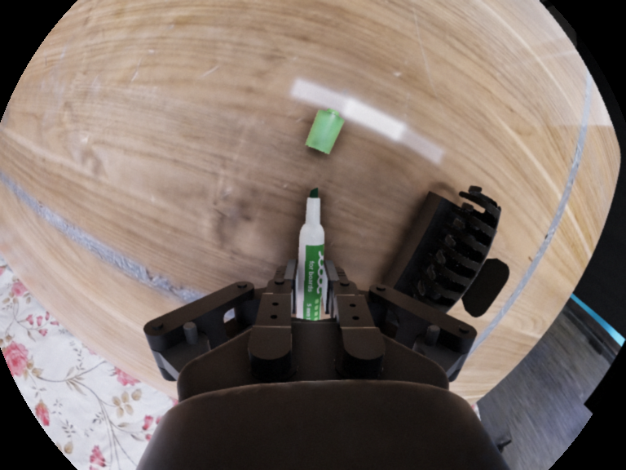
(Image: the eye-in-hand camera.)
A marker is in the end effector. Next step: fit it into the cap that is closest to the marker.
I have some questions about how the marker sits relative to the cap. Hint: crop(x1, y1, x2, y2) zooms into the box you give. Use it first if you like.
crop(270, 130, 390, 250)
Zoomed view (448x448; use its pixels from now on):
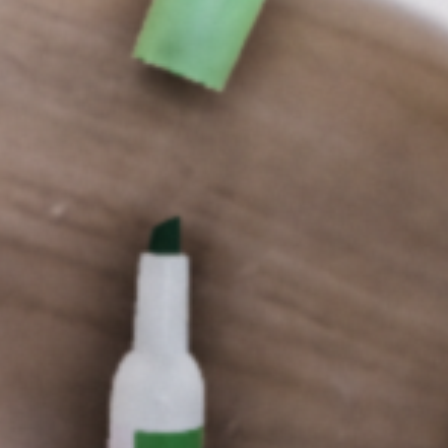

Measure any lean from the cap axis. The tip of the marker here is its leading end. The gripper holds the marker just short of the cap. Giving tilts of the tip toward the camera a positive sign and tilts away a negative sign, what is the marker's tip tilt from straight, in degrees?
-8°

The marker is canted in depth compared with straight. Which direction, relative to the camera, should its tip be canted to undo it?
Toward the camera

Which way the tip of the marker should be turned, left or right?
It should be turned to the right.

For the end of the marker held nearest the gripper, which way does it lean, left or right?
right

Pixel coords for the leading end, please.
(171, 215)

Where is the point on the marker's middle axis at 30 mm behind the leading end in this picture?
(163, 391)

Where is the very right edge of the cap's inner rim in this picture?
(204, 84)

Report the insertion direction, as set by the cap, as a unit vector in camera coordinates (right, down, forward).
[0.38, -0.86, -0.33]

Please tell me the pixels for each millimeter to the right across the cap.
6.2

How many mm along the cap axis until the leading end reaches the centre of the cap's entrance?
22.3 mm

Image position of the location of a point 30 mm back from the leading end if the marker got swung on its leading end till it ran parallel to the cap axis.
(106, 373)

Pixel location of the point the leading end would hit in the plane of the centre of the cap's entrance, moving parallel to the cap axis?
(222, 92)
